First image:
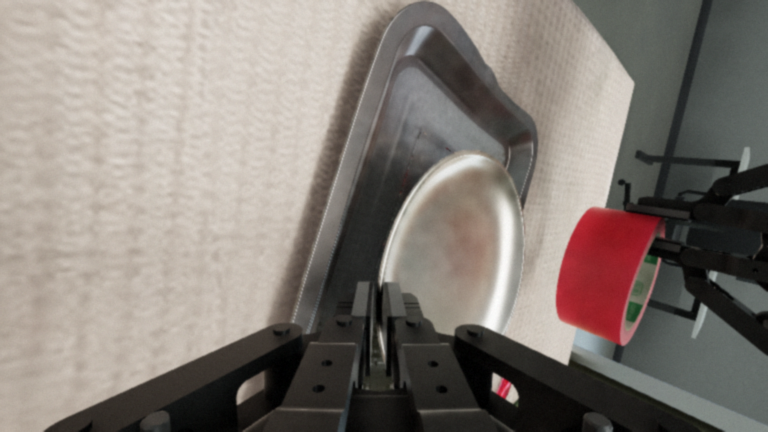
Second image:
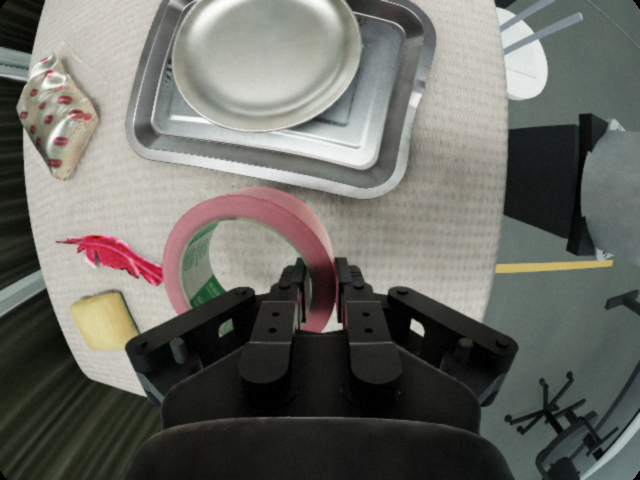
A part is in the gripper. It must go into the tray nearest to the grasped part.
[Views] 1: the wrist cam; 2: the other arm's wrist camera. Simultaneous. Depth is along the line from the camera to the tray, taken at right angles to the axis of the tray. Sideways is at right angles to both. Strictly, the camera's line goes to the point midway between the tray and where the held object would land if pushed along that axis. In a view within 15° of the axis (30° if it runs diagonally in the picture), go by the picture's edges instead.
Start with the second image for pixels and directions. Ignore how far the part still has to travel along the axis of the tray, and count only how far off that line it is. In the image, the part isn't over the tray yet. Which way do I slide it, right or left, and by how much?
Left, 4.8 mm
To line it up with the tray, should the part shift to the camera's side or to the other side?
the camera's side
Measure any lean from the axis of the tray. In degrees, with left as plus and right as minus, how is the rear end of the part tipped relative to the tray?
-5°
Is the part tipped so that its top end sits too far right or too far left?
right
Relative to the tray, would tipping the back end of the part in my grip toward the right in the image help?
No
